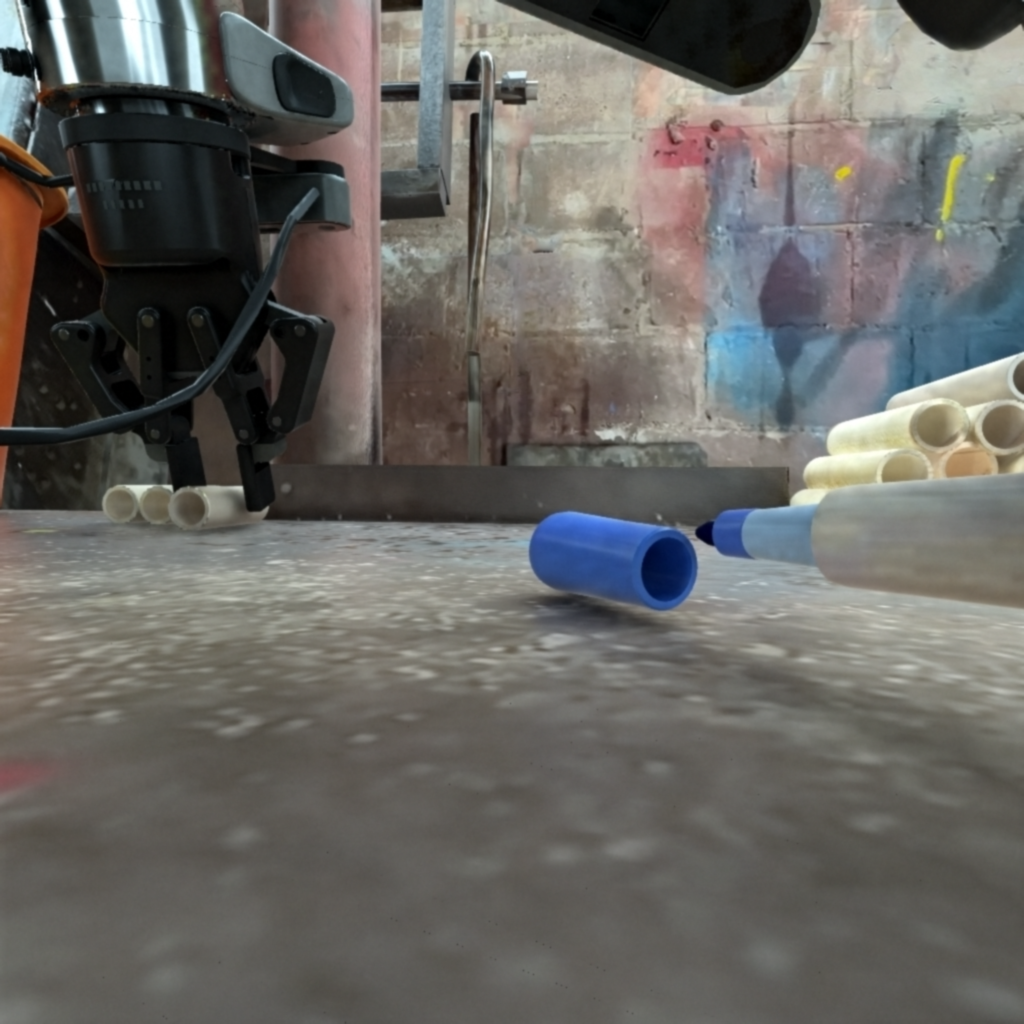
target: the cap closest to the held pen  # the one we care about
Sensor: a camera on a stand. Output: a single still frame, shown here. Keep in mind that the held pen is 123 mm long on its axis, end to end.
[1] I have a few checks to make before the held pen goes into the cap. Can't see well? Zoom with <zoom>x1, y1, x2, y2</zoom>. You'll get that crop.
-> <zoom>600, 430, 840, 670</zoom>
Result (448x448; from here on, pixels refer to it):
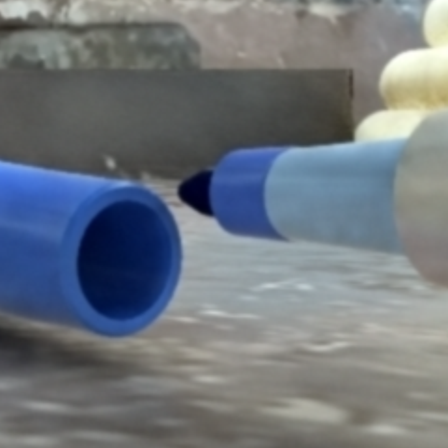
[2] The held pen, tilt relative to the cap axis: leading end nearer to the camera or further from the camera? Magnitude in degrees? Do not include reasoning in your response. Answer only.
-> 0.8 degrees nearer
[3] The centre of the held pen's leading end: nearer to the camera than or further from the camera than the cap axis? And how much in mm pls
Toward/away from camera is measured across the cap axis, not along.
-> 2.7 mm further
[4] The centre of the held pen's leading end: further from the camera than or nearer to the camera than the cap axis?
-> further
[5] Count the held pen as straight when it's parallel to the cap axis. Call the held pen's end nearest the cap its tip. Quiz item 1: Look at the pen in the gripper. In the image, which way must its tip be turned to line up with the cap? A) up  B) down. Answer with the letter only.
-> A
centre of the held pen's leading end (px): (183, 191)
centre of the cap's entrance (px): (125, 260)
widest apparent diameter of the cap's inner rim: 120 px
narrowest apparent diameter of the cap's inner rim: 93 px
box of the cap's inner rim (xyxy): [77, 201, 171, 319]
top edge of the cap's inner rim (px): (133, 200)
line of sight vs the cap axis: 40.7 degrees
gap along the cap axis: 3.5 mm
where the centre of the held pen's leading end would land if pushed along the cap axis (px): (157, 189)
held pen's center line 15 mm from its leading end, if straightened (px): (312, 204)
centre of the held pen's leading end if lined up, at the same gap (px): (150, 265)
